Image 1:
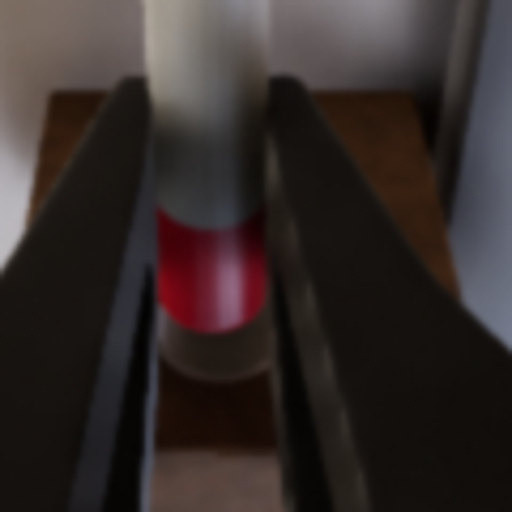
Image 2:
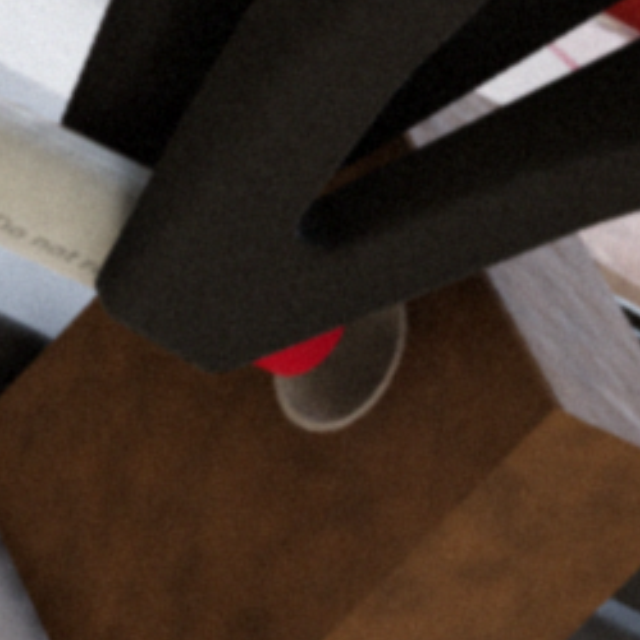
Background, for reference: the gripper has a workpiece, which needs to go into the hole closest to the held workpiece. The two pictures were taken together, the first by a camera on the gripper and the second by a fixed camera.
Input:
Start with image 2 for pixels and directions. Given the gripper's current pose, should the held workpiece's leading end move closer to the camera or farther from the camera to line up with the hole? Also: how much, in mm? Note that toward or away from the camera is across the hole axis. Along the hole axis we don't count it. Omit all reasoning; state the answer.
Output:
Farther, 1.3 mm

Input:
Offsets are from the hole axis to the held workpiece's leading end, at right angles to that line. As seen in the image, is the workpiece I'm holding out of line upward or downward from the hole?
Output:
upward

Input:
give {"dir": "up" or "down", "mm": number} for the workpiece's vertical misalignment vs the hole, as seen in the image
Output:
{"dir": "up", "mm": 1.1}
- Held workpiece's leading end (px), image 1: (212,300)
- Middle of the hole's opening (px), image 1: (219,321)
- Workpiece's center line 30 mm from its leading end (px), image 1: (208,52)
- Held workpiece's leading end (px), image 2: (315,320)
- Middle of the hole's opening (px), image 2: (339,346)
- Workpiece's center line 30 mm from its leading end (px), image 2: (51,195)
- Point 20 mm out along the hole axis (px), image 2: (166,266)
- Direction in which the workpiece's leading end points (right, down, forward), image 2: [0.65, 0.30, 0.69]
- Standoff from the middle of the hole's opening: 4.7 mm
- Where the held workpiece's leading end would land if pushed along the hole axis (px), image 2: (355,339)
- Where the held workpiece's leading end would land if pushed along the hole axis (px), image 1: (212,333)
